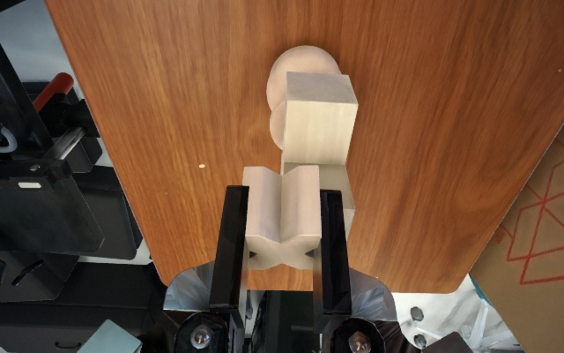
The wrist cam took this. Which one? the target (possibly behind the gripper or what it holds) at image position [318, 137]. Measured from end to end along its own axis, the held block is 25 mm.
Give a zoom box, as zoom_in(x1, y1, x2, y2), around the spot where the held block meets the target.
zoom_in(150, 0, 460, 310)
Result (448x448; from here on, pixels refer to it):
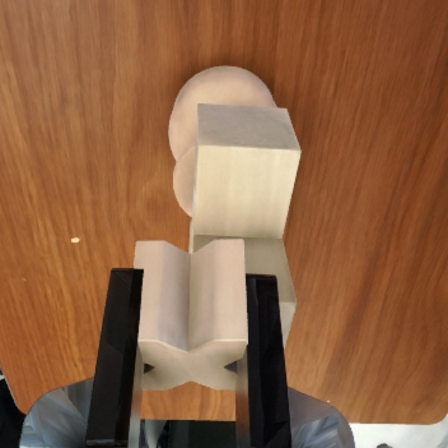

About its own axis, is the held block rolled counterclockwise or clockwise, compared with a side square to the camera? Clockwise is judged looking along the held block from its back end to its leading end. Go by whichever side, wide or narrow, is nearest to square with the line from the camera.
Counterclockwise

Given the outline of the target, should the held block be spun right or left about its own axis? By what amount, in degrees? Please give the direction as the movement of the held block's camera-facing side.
6 degrees right

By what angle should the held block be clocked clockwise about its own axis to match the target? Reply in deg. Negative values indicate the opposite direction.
+6

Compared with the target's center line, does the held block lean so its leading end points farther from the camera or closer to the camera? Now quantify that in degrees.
11 degrees closer

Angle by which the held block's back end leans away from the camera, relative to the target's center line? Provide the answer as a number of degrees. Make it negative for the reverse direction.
+11

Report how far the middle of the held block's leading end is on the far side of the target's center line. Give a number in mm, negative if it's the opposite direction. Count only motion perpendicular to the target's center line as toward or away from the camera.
-6

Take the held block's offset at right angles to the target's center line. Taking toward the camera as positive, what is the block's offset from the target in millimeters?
6 mm

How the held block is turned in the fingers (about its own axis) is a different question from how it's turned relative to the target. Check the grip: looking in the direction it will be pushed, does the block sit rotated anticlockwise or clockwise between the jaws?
It sits rotated anticlockwise between the jaws.

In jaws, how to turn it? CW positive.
+5°

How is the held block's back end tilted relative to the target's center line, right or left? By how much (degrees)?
1 degree left

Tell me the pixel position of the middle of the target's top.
(242, 198)

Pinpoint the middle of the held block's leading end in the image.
(192, 270)

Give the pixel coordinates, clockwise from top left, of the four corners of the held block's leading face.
(134, 239), (243, 237), (241, 297), (148, 298)

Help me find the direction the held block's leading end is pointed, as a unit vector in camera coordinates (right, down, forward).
[0.03, -0.79, 0.61]

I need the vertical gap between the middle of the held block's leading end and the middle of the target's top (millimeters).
37

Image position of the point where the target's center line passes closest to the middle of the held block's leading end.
(251, 285)

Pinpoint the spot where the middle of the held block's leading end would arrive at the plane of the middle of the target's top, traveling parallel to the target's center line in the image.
(194, 185)
